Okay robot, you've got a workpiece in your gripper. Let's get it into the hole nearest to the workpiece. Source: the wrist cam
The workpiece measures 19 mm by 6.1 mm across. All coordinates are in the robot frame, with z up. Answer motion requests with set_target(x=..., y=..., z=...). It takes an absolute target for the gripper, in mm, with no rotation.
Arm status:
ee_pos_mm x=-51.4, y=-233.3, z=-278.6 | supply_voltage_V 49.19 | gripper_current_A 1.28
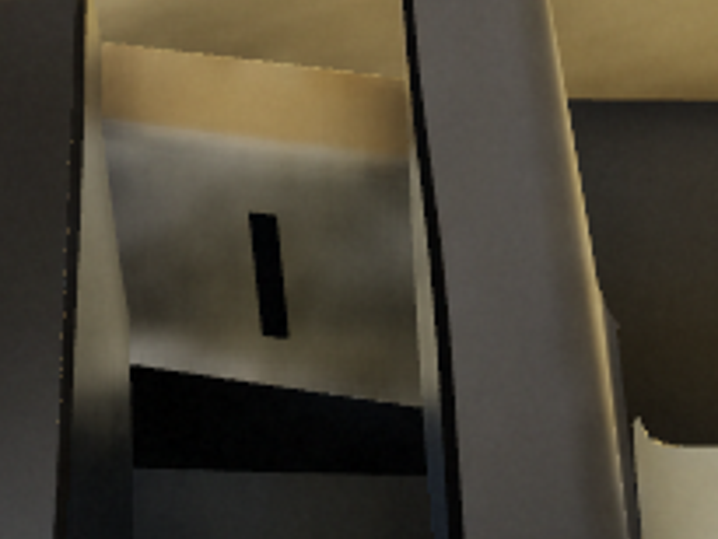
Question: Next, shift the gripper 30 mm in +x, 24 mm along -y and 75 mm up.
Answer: set_target(x=-21.4, y=-257.3, z=-203.6)
